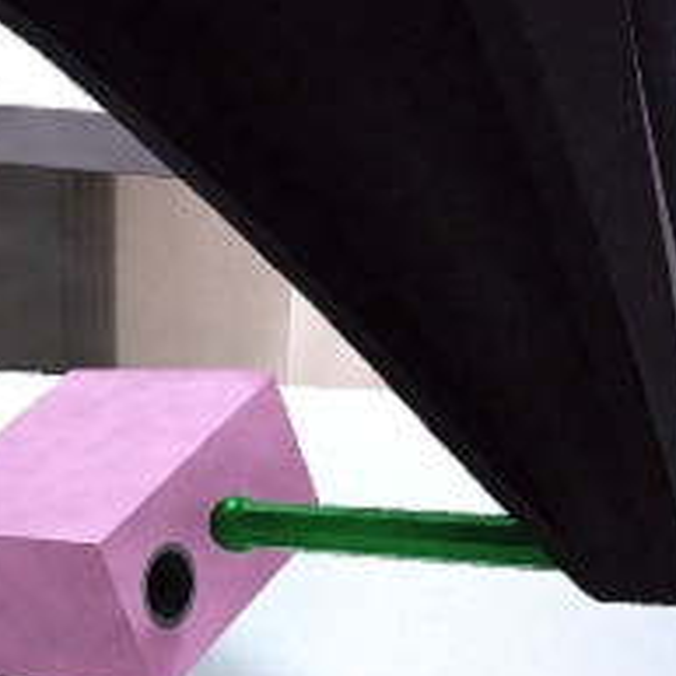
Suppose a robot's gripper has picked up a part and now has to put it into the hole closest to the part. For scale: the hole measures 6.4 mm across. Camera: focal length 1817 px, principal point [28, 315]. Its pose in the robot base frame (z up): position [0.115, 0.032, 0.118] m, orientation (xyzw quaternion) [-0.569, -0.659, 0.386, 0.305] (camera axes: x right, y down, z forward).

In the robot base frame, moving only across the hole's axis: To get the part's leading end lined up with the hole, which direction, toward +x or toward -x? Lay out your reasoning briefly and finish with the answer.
Move toward the bottom of the picture ≈ 6.1 mm, along [0.63, -0.01, -0.78]
Move further from the camera ≈ -1.5 mm, along [-0.63, 0.58, -0.52]
x: 6.1 × 0.63 + -1.5 × -0.63 = 4.8 mm
=> +x
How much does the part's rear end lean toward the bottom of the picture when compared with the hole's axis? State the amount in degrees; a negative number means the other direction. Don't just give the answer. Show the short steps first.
Leading end at [215, 522]
30 mm back along its center line: [502, 541]
If it were straight, that would be at [506, 544]
The difference has a component of 2.3 px toward the top of the picture
At about 12.44 px/mm, that's 2.3 / 12.44 = 0.2 mm
Its rear end leans asin(0.2 / 30) = 0° that way
=> 0
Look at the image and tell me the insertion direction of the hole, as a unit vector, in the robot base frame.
[-0.46, -0.82, -0.35]
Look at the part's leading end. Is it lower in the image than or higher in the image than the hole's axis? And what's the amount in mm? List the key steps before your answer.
Leading end at [215, 522], hole at [169, 585]
Gap along the axis ≈ 3.6 mm
Pushed straight in, it lands at [184, 520]
Its miss has a component of 66.0 px toward the top of the picture
Scale that way ≈ 10.79 px/mm
Offset = 66.0 / 10.79 = 6.1 mm
=> 6.1 mm higher
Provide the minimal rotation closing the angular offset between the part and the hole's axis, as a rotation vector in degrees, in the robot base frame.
[-1, 0, 1]
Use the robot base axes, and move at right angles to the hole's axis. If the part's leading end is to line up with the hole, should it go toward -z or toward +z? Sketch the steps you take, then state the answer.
Move toward the bottom of the picture ≈ 6.1 mm, along [0.63, -0.01, -0.78]
Move further from the camera ≈ -1.5 mm, along [-0.63, 0.58, -0.52]
z: 6.1 × -0.78 + -1.5 × -0.52 = -4.0 mm
=> -z
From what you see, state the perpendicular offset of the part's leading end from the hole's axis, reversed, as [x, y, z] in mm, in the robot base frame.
[4.8, -0.9, -4.0]
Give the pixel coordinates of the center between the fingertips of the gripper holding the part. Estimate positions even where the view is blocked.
[645, 575]
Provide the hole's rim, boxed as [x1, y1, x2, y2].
[147, 550, 191, 620]
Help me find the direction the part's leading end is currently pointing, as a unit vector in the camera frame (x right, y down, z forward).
[-0.70, 0.03, 0.72]
